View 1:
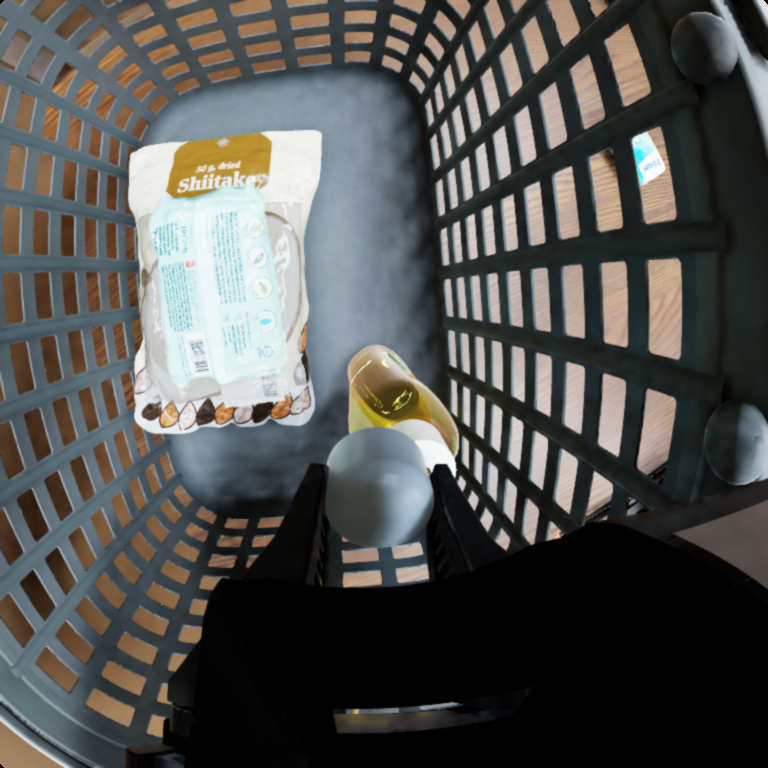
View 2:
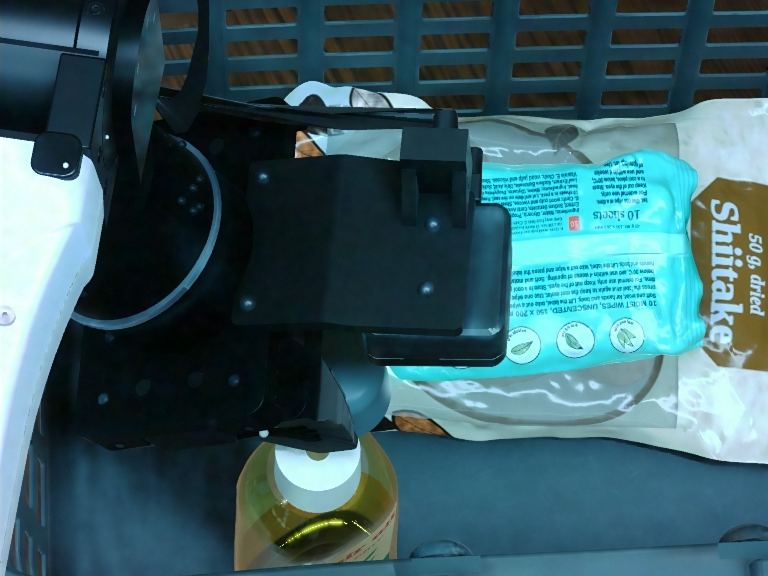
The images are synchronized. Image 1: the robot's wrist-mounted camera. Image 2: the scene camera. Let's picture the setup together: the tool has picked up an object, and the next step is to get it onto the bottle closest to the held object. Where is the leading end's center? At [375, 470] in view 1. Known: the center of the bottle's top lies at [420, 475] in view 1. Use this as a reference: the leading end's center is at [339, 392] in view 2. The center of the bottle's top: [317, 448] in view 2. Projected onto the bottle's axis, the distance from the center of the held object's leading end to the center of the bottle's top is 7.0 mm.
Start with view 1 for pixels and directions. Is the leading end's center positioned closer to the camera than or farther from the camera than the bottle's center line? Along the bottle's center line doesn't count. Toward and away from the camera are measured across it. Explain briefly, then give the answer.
View 1: leading end at [375, 470], bottle at [420, 475]
View 2: leading end at [339, 392], bottle at [317, 448]
Let g be the gap along the axis, d the offset away from view 1's camera, and s the offset to the right in view 1
s ≈ -15.1 mm
In view 1 it looks -7.0 mm out along the axis: 0.49 g + 0.87 d + 0.1 s = -7.0
In view 2 it looks 6.8 mm across the axis (right is positive): -0.97 d + 0.22 s = 6.8
Solving: g = 7.3 mm, d = -10.4 mm
Final answer: Closer
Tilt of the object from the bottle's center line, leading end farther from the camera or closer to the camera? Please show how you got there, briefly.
If it were straight, the object would be seen about 27° from end-on
It's seen about 33° from end-on
Its tail end leans 33 - 27 = 6° farther from the camera, so its leading end points closer to the camera
Final answer: Closer
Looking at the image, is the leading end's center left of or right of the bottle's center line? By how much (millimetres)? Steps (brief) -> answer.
Leading end at [375, 470], bottle at [420, 475]
Gap along the axis ≈ 7.0 mm
Pushed straight on, it lands at [374, 461]
Its miss has a component of 41.1 px left
Scale that way ≈ 2.73 px/mm
Offset = 41.1 / 2.73 = 15.1 mm
Final answer: Left, 15.1 mm
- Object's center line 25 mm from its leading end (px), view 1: [381, 517]
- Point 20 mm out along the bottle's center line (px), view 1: [431, 502]
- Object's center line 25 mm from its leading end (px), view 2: [331, 365]
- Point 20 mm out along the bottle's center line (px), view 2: [318, 428]
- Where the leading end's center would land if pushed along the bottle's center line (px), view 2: [339, 399]
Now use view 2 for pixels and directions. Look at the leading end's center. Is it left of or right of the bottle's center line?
Right
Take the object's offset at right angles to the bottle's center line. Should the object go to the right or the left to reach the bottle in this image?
The left
